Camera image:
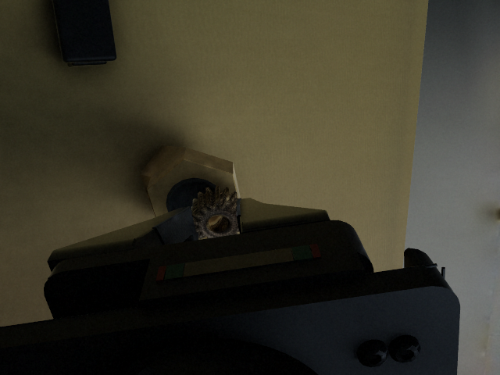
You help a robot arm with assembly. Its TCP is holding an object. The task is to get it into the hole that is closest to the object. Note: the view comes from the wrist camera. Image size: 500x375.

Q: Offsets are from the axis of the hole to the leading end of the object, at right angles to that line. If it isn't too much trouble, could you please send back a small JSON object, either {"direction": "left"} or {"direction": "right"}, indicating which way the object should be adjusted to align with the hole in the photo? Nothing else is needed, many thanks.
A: {"direction": "left"}

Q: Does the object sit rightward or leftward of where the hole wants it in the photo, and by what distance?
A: Rightward, 9 mm

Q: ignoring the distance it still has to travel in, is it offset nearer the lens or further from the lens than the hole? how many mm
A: nearer the lens, 1 mm

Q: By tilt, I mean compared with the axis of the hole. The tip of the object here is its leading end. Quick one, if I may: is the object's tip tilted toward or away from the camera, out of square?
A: Toward
